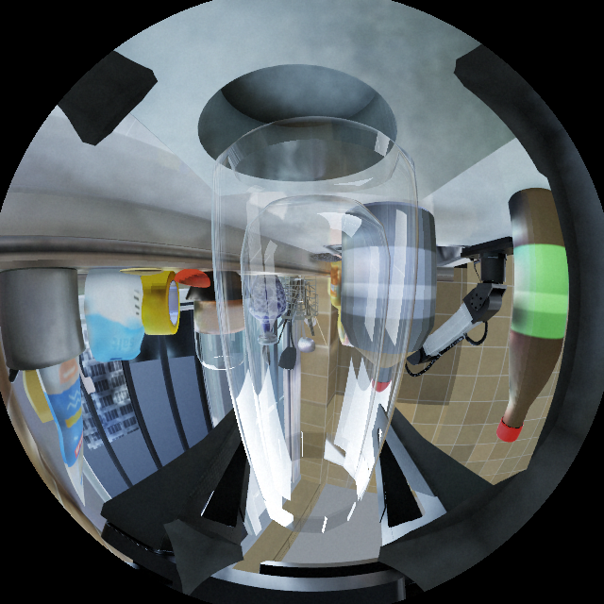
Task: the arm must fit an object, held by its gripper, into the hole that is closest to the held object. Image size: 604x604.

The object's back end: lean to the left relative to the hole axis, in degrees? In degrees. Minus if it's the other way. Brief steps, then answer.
Leading end at [313, 161]
50 mm back along its center line: [315, 320]
If it were straight, that would be at [313, 326]
The difference has a component of 3.1 px to the right
At about 3.33 px/mm, that's 3.1 / 3.33 = 0.9 mm
Its back end leans asin(0.9 / 50) = 1° that way, so its leading end points to the left
=> -1
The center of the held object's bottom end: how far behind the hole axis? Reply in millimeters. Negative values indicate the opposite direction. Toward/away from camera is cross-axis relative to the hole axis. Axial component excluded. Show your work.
Leading end at [313, 161], hole at [297, 141]
Gap along the axis ≈ 8.0 mm
Pushed straight in, it lands at [313, 141]
Its miss has a component of 0.5 px away from the viewer
Scale that way ≈ 1.74 px/mm
Offset = 0.5 / 1.74 = 0.3 mm
=> 0.3
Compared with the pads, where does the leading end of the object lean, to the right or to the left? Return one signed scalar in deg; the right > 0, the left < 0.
0
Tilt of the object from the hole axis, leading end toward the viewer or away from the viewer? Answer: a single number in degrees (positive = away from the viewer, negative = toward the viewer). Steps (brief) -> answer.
Leading end at [313, 161]
50 mm back along its center line: [315, 320]
If it were straight, that would be at [313, 326]
The difference has a component of 4.8 px away from the viewer
At about 0.64 px/mm, that's 4.8 / 0.64 = 7.5 mm
Its back end leans asin(7.5 / 50) = 9° that way, so its leading end points toward the viewer
=> -9
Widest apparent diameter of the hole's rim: 200 px
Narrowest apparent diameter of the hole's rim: 117 px
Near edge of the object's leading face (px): [319, 112]
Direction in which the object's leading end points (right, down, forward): [-0.01, -0.97, -0.24]
